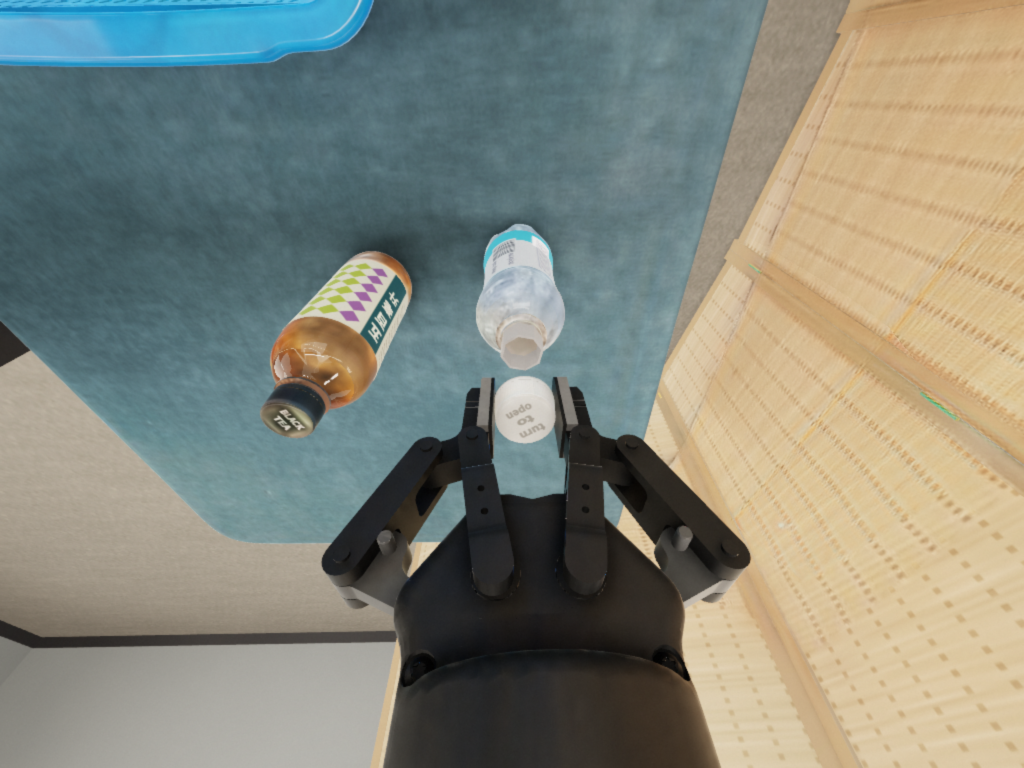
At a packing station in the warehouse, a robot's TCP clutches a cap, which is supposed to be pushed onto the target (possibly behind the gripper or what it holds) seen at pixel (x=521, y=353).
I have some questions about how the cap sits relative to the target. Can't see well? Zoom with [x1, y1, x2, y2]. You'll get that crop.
[450, 280, 620, 450]
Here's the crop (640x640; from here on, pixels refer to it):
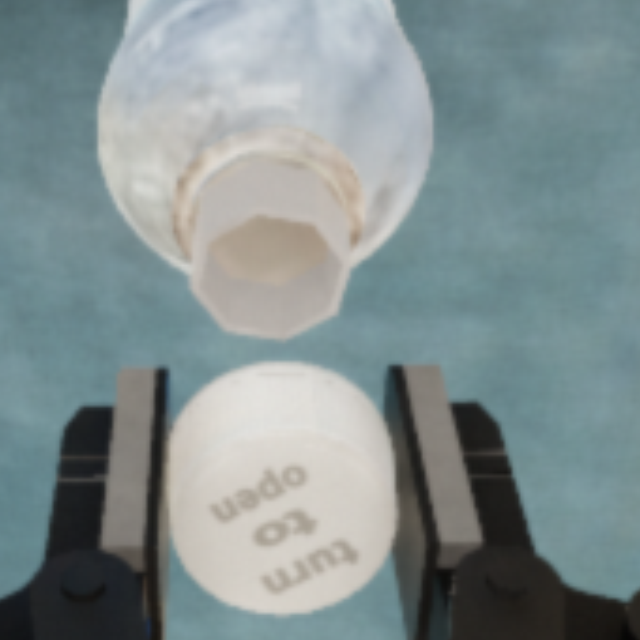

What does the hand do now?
Swing the cap's tail end 10° away from the camera, pivoting on its leading end. Move the cap 6 mm towards the camera. Then guide it straight on.
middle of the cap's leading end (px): (278, 459)
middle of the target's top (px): (269, 277)
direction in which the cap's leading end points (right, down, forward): [-0.02, -0.49, 0.87]
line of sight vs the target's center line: 34°
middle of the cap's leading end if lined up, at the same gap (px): (276, 428)
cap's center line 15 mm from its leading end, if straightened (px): (281, 536)
